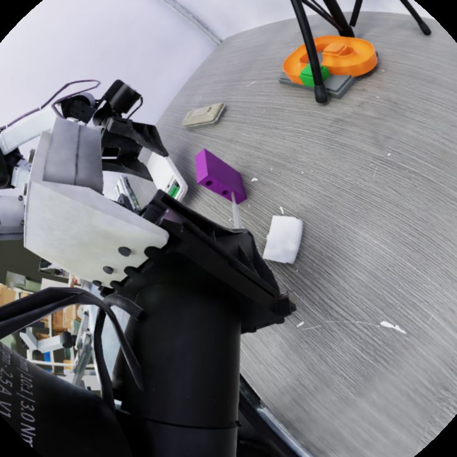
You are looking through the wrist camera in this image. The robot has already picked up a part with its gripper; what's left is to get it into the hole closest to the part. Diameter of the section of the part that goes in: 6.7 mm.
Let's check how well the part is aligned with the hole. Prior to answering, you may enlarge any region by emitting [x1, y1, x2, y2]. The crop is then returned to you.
[200, 160, 300, 260]
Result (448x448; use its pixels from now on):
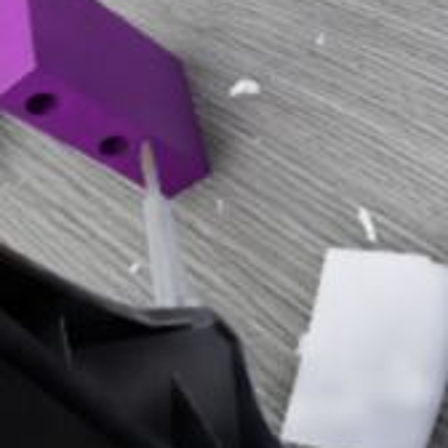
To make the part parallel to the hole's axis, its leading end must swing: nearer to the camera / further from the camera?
nearer
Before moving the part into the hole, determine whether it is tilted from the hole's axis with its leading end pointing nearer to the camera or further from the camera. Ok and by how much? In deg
further, 12.4 deg
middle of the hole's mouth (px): [114, 146]
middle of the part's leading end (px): [144, 143]
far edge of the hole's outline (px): [116, 155]
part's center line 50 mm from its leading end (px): [171, 280]
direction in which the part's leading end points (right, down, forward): [-0.11, -0.76, 0.64]
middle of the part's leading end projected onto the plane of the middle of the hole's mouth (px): [143, 141]
